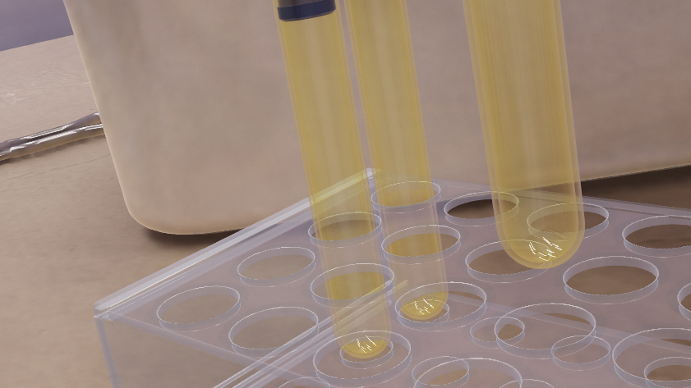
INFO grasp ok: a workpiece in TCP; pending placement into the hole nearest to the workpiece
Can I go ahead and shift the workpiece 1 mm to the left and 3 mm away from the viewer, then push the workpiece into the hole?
Yes. It's already straight, so go ahead.
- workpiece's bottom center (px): (545, 265)
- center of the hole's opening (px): (544, 325)
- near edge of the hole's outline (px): (546, 348)
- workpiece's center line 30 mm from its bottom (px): (516, 46)
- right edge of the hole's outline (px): (594, 321)
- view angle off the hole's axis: 63 degrees
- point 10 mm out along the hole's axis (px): (537, 260)
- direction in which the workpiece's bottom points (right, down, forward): [0.19, 0.93, 0.32]
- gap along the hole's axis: 11 mm
